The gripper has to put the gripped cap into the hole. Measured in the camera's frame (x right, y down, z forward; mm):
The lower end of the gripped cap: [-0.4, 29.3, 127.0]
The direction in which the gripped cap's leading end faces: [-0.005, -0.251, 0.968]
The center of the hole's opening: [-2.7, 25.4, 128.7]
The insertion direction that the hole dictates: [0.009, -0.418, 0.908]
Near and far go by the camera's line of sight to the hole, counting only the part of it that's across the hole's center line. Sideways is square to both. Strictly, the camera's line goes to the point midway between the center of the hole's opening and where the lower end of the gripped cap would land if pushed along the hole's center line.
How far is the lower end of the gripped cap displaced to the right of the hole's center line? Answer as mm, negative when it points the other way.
+2.4
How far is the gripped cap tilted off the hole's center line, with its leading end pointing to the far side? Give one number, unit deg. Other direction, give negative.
+10.2
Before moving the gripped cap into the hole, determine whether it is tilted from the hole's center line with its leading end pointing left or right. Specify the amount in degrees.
0.5° left
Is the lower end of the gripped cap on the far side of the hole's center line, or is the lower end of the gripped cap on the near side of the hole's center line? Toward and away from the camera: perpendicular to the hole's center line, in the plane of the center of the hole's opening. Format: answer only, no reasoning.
Far side
